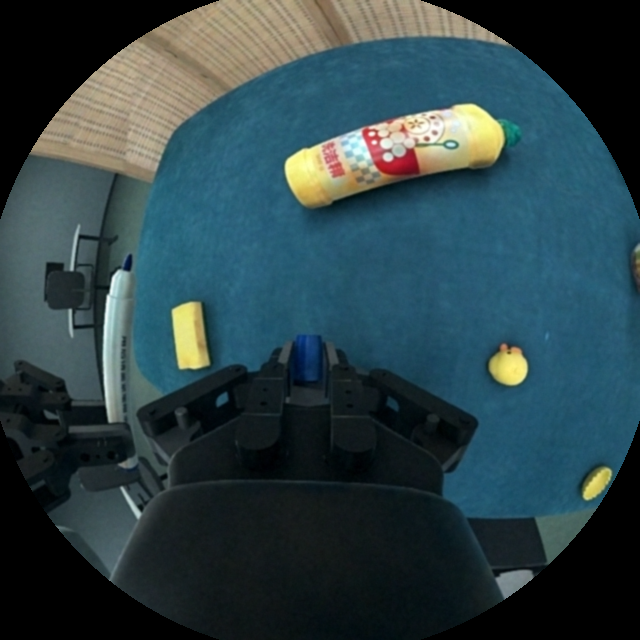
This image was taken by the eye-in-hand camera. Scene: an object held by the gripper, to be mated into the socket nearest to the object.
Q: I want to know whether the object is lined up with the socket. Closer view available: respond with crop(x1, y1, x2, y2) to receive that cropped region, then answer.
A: crop(260, 320, 360, 420)
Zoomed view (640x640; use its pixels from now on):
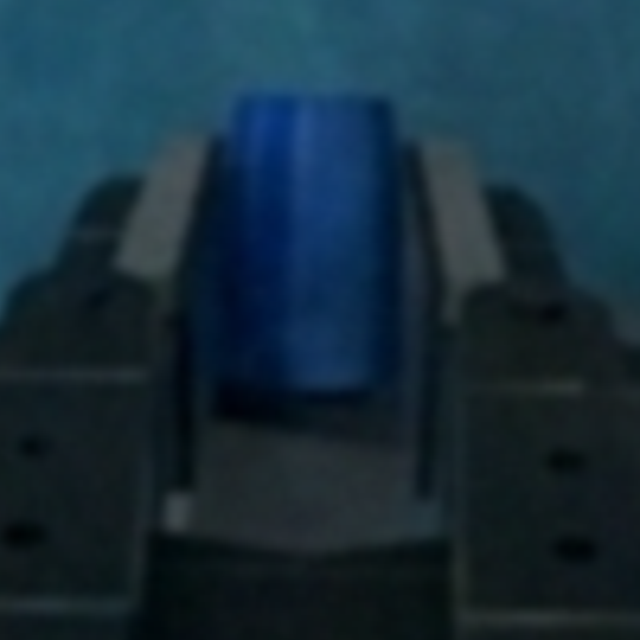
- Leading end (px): (308, 374)
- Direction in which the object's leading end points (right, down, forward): [-0.02, 1.00, -0.08]
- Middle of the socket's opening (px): (299, 360)
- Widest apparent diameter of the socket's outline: 176 px
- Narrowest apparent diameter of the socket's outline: 70 px
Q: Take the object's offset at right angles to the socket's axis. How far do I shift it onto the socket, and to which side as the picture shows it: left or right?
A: 1.3 mm to the left
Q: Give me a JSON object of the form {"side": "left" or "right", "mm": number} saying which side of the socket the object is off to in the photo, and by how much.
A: {"side": "right", "mm": 1.3}
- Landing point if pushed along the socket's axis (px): (299, 408)
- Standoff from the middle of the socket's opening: 4.1 mm
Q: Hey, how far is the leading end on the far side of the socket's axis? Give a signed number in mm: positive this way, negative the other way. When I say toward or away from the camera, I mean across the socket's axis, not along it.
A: -12.3
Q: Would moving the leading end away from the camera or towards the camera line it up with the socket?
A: Away
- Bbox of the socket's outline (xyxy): [212, 321, 384, 402]
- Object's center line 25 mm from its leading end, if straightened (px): (365, 150)
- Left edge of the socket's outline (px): (213, 337)
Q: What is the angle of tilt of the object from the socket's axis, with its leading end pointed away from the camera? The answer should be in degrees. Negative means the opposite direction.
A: -14
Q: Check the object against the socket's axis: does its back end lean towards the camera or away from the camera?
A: Away
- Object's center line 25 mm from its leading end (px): (312, 134)
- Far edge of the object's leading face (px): (316, 359)
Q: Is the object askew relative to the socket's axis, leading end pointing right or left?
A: Right
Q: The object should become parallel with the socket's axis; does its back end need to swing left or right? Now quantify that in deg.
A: Right, 13 degrees
